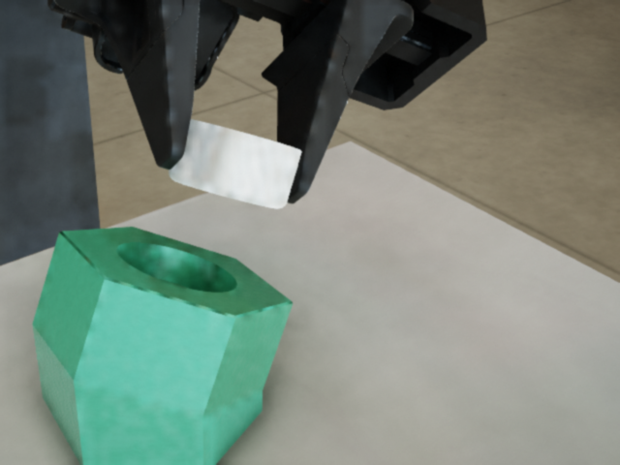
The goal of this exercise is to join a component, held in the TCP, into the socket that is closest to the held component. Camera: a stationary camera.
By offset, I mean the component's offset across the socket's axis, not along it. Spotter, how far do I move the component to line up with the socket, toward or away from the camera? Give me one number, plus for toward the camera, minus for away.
-3.4 mm

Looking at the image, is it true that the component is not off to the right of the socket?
No

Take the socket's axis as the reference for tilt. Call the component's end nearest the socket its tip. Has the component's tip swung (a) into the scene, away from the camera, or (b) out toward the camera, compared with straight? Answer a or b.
b

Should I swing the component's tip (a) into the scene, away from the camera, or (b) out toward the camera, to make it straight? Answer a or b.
a

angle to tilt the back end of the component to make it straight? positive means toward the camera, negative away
+8°

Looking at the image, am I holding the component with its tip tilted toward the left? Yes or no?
No

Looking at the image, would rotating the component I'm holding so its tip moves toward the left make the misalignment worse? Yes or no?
No
